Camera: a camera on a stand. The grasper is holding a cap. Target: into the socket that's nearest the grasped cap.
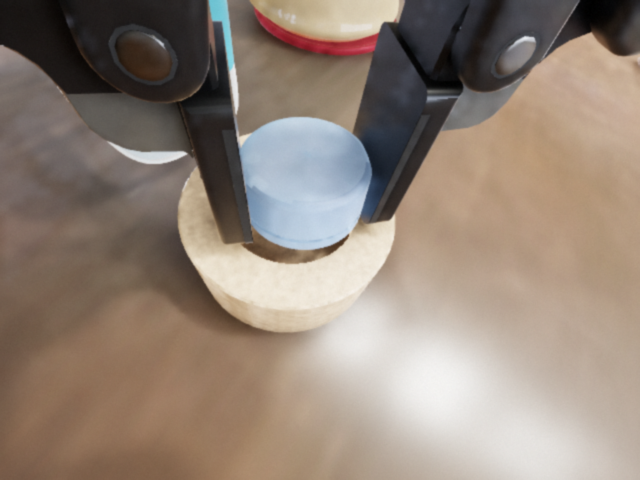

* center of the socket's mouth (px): (291, 203)
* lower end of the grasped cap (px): (303, 201)
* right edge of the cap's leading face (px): (360, 206)
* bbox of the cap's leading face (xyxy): [244, 161, 360, 251]
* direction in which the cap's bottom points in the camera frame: [-0.09, 0.54, 0.83]
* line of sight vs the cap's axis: 41°
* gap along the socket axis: 2.2 mm
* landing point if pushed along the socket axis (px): (302, 206)
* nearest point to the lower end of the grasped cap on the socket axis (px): (292, 198)
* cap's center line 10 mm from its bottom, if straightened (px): (306, 176)
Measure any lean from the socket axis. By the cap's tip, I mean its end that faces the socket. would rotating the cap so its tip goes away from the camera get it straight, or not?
yes
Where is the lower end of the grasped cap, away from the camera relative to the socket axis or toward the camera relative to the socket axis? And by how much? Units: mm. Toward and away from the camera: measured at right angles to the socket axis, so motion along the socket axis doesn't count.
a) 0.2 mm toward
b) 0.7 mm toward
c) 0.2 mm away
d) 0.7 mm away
b
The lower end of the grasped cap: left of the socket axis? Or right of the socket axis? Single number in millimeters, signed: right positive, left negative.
3.0
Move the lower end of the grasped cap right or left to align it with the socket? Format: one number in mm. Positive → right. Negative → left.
-3.0
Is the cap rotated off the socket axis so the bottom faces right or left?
right
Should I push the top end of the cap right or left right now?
Right
